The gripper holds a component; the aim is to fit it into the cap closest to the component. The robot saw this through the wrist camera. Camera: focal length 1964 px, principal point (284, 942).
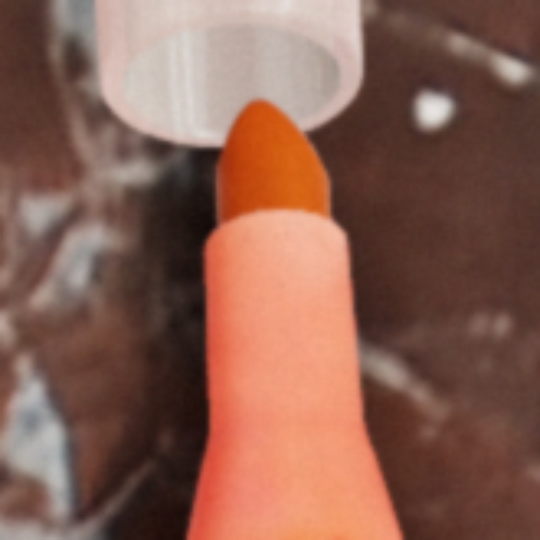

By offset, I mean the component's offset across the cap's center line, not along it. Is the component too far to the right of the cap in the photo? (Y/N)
Y
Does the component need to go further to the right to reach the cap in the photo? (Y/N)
N
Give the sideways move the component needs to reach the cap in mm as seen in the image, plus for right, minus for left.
-2 mm
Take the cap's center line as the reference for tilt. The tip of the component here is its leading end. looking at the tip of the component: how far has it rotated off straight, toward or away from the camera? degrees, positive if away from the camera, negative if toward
+3°
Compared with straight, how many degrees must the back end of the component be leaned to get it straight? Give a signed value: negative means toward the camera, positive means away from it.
+3°
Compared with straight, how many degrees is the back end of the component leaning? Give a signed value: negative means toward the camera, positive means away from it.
-3°
